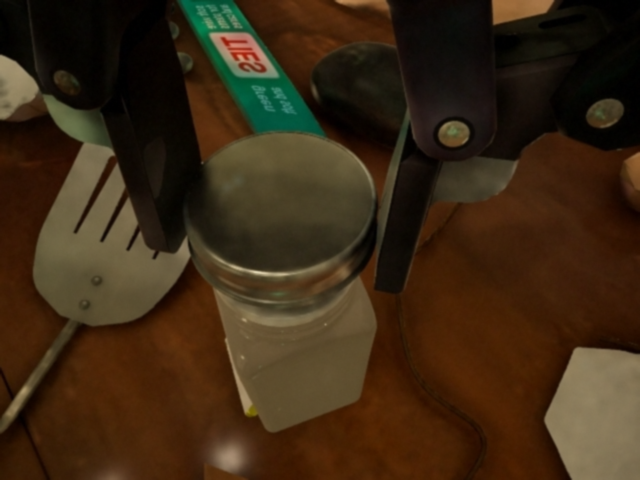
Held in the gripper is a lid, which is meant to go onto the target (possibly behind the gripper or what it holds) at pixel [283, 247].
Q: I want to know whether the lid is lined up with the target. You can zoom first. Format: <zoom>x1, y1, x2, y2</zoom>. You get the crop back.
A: <zoom>140, 100, 410, 370</zoom>
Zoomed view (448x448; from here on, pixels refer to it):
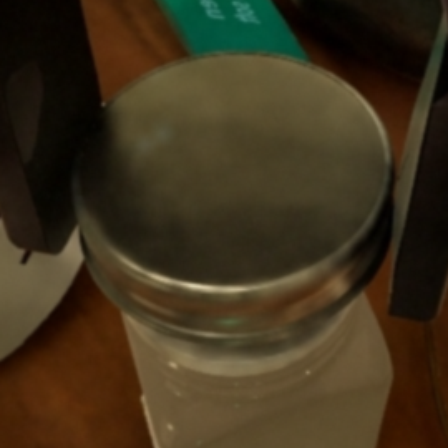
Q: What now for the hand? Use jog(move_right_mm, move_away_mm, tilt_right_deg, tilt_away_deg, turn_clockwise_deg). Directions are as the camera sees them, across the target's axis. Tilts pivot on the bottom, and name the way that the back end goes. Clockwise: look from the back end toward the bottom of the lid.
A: jog(-0.5, 0.5, 0, -4, 0)
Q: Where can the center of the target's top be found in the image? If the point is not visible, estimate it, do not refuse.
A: (238, 244)
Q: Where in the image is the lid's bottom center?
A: (238, 209)
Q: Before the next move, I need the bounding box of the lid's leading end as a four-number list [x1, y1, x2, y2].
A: [80, 97, 394, 349]
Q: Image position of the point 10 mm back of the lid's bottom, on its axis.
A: (233, 163)
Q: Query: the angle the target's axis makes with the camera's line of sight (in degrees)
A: 32°
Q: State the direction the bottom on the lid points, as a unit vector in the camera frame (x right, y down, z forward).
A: [0.00, 0.59, 0.81]
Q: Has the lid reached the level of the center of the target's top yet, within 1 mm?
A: No
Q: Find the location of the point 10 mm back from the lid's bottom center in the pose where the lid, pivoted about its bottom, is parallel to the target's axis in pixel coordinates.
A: (233, 167)
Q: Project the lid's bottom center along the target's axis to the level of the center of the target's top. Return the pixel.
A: (242, 247)
